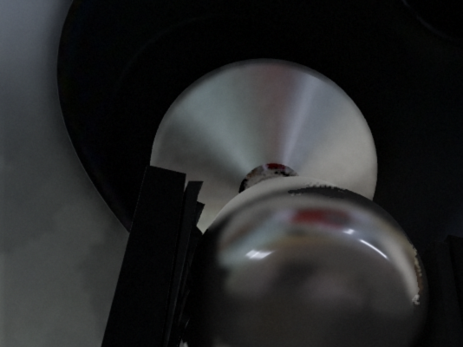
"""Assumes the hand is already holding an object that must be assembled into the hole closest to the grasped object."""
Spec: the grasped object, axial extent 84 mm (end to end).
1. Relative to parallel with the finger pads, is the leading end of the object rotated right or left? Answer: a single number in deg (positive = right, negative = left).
-1
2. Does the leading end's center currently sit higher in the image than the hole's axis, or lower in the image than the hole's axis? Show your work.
Leading end at (264,170), hole at (231,141)
Gap along the axis ≈ 12.7 mm
Pushed straight in, it lands at (259,159)
Its miss has a component of 19.0 px down in the image
Scale that way ≈ 3.58 px/mm
Offset = 19.0 / 3.58 = 5.3 mm
So: Lower
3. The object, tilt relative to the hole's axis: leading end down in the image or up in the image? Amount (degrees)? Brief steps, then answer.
Leading end at (264,170)
50 mm back along its center line: (288,249)
If it were straight, that would be at (295,233)
The difference has a component of 16.1 px down in the image
At about 4.69 px/mm, that's 16.1 / 4.69 = 3.4 mm
Its rear end leans asin(3.4 / 50) = 4° that way, so its leading end points up in the image
So: 4 deg up
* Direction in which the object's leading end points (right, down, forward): [-0.18, -0.41, 0.89]
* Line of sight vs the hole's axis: 13 deg
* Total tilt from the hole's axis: 4 deg
